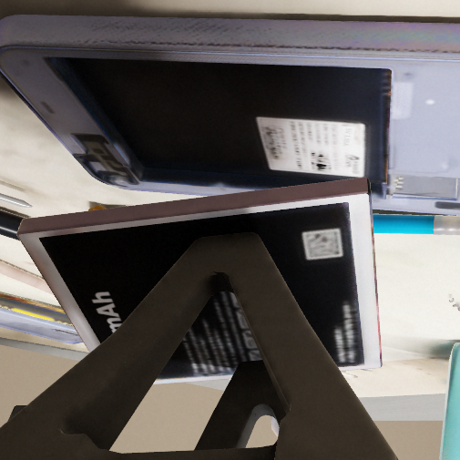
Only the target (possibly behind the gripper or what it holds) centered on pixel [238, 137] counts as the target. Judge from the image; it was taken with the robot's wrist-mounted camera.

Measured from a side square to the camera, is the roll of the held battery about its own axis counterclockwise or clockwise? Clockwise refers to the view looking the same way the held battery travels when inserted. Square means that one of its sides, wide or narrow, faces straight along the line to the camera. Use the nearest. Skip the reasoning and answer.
Counterclockwise
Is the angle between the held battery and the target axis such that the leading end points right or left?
Left
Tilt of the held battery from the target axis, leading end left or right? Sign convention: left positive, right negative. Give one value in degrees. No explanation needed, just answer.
3
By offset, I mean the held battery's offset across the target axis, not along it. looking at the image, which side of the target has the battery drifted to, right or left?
right
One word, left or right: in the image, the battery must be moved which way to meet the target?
left
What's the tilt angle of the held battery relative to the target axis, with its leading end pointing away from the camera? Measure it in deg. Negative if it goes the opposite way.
28
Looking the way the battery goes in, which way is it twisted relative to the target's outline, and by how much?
Counterclockwise, 3°
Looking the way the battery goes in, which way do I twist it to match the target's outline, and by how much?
Clockwise, 3°
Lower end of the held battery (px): [218, 292]
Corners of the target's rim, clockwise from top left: [44, 56], [393, 68], [387, 200], [140, 182]
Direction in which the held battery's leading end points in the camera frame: [0.04, -0.77, 0.63]
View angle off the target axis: 63°
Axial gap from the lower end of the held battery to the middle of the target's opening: 43.1 mm
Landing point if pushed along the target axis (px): [245, 139]
